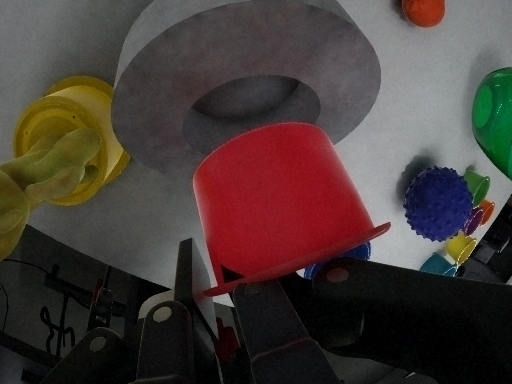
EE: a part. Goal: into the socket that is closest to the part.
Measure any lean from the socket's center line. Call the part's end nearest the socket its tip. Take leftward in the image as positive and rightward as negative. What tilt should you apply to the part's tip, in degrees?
-7°
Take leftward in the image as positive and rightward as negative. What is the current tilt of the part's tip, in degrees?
7°
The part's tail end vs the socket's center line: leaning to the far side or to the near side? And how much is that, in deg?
0°
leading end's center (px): (261, 162)
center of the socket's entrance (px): (253, 125)
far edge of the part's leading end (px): (266, 185)
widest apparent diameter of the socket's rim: 141 px
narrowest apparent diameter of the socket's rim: 80 px
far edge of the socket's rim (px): (260, 155)
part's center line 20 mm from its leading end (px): (278, 208)
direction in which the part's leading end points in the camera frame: [-0.31, -0.89, 0.32]
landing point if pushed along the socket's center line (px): (252, 126)
